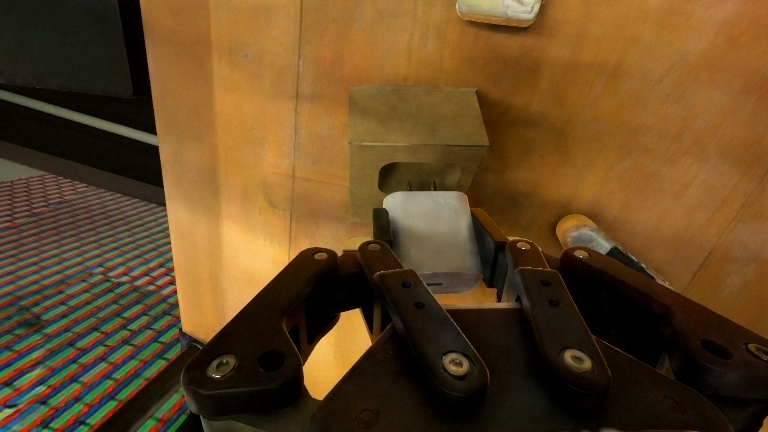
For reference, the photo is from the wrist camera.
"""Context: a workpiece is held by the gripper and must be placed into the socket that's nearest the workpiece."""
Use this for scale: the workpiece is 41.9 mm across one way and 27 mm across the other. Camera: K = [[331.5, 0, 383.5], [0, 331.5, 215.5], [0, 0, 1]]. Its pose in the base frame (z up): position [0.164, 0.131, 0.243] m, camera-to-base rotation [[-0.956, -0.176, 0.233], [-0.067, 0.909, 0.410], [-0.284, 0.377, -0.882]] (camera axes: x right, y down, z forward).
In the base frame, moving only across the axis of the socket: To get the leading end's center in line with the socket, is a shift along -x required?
No

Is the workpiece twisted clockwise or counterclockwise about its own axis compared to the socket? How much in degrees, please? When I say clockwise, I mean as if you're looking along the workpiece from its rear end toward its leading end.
2° counterclockwise

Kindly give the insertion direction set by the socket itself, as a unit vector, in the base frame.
[0.31, -0.57, -0.76]

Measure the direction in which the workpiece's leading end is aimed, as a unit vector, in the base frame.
[0.31, -0.54, -0.78]

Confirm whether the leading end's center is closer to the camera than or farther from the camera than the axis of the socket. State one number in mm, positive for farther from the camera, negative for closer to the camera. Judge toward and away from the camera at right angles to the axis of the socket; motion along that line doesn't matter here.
-0.4

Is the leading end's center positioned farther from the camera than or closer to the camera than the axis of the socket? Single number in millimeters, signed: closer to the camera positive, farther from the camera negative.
0.4

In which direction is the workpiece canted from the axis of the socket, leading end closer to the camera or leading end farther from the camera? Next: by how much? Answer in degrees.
2° farther

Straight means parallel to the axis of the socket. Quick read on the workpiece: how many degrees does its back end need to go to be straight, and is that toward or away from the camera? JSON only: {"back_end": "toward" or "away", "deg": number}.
{"back_end": "away", "deg": 2}

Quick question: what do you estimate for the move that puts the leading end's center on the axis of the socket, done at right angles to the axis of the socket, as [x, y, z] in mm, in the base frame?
[1.1, 0.6, 0.0]

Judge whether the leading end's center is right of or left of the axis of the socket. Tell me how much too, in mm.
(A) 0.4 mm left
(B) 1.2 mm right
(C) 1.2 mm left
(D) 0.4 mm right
B
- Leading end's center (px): (420, 181)
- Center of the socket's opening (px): (418, 179)
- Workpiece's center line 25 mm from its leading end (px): (425, 221)
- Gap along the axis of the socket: 2.0 mm
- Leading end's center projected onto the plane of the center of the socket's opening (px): (420, 179)
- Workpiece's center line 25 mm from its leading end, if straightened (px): (425, 222)
